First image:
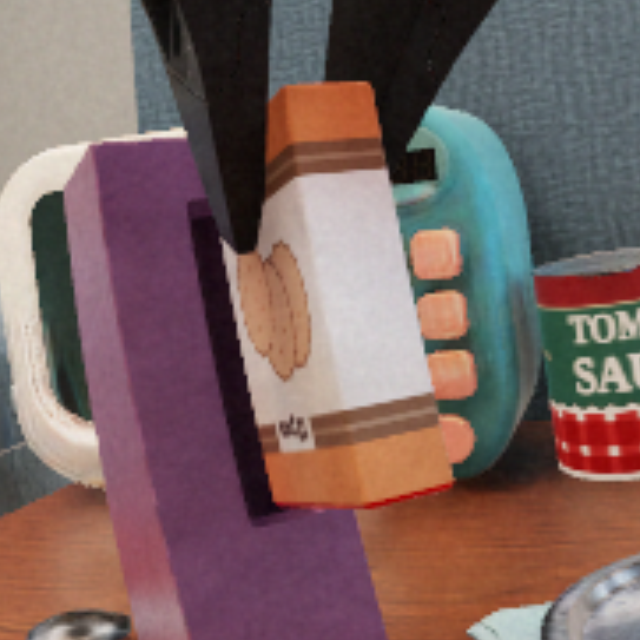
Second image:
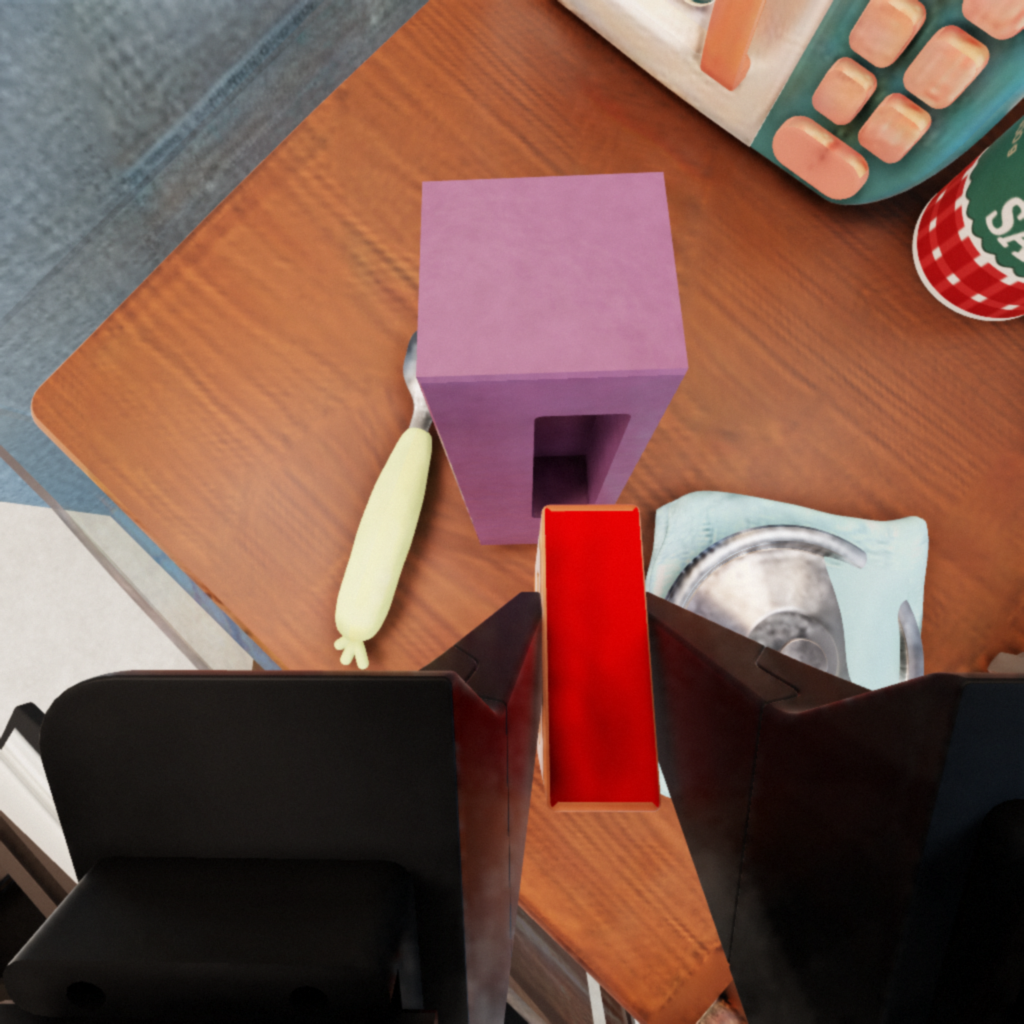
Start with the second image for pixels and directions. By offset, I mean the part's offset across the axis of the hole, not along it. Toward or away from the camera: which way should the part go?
Away from the camera

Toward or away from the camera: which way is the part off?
Toward the camera

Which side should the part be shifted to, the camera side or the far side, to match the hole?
The far side, 4.5 mm.
